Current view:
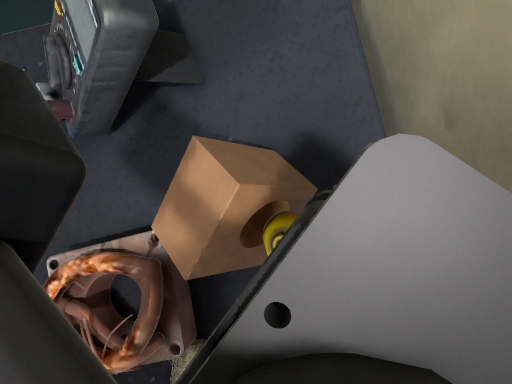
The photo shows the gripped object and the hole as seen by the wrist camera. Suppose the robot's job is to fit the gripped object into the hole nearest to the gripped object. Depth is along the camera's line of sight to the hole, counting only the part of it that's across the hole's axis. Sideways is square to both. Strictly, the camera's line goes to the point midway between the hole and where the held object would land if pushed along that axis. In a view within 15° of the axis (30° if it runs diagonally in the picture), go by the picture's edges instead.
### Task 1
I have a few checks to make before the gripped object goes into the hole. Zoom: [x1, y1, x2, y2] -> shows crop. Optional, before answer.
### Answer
[230, 180, 330, 280]
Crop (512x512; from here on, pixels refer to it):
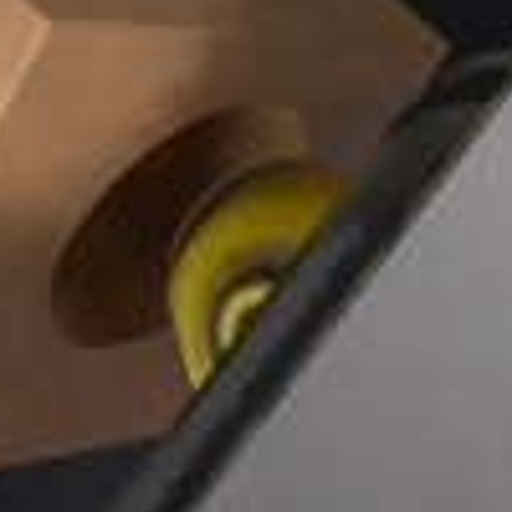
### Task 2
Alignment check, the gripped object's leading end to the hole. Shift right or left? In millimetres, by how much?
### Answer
left, 3.4 mm
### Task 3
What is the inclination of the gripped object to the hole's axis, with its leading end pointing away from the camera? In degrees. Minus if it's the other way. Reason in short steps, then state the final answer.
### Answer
If it were straight, the gripped object would be seen about 63° from end-on
It's seen about 70° from end-on
Its rear end leans 70 - 63 = 7° away from the camera, so its leading end points toward the camera
=> -7
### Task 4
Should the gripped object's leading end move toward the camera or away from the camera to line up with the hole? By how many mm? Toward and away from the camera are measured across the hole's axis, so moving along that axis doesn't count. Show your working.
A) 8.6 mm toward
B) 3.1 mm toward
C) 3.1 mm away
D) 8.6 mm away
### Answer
Leading end at (216, 213), hole at (181, 229)
Gap along the axis ≈ 3.0 mm
Pushed straight in, it lands at (197, 193)
Its miss has a component of 15.3 px toward the camera
Scale that way ≈ 4.92 px/mm
Offset = 15.3 / 4.92 = 3.1 mm
=> C
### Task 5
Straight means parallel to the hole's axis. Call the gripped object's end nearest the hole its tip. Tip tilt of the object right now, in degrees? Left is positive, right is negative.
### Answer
+4°
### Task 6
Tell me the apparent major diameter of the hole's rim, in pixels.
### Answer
325 px
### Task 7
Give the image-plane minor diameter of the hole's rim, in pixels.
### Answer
151 px
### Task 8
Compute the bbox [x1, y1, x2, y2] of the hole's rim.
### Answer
[47, 102, 307, 349]
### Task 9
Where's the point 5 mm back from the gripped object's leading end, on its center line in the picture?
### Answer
(253, 248)
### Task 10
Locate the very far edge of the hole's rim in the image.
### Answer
(230, 279)
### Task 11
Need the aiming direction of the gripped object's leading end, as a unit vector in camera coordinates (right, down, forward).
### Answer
[-0.67, -0.60, 0.43]
